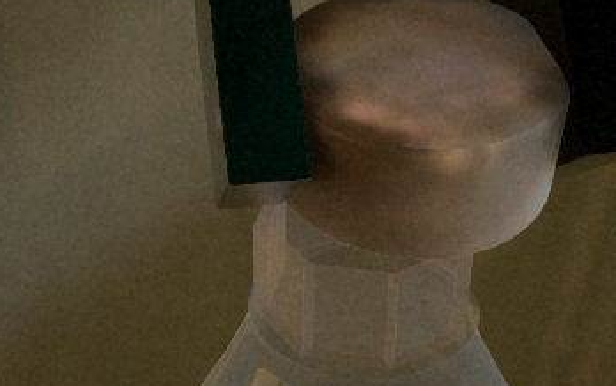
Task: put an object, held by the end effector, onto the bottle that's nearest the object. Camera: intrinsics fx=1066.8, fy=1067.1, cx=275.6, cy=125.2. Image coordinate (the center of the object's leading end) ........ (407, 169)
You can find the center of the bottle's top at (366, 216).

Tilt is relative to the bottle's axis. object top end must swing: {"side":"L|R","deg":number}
{"side":"L","deg":1.6}
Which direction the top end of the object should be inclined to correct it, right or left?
It should be inclined to the left.
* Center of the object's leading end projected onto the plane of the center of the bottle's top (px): (405, 200)
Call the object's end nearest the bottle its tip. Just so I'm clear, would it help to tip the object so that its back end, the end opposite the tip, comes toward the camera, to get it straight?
No
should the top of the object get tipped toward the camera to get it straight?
no
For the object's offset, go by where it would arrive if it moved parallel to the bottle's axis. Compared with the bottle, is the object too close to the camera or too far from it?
Too far
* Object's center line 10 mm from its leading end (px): (415, 89)
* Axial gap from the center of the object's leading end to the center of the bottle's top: 4 mm
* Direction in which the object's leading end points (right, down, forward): [0.00, 0.80, 0.60]
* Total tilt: 10.3°
